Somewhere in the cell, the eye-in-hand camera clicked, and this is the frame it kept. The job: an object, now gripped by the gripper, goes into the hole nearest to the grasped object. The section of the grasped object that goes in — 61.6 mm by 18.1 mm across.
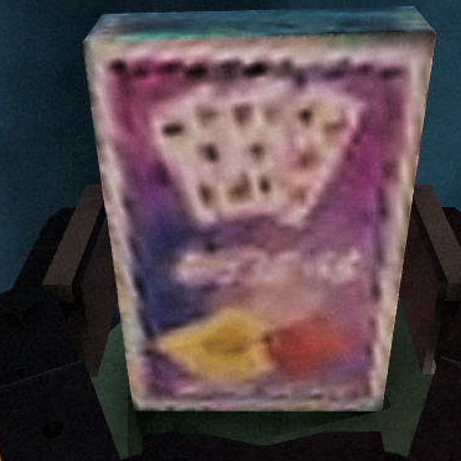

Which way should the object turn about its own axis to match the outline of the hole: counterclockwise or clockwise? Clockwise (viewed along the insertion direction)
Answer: Counterclockwise
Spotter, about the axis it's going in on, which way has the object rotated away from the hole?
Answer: Clockwise
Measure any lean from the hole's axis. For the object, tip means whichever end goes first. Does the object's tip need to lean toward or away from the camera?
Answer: It needs to lean away from the camera.
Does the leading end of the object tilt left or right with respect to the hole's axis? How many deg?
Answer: Left, 7 deg
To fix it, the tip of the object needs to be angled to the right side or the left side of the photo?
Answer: It needs to be angled to the right side.
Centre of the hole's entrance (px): [255, 401]
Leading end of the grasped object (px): [259, 386]
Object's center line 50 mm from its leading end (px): [259, 222]
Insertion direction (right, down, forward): [0.11, 0.83, 0.55]
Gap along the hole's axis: 5 mm
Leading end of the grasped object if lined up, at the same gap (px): [252, 387]
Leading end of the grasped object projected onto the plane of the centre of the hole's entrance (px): [262, 399]
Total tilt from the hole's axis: 8 deg
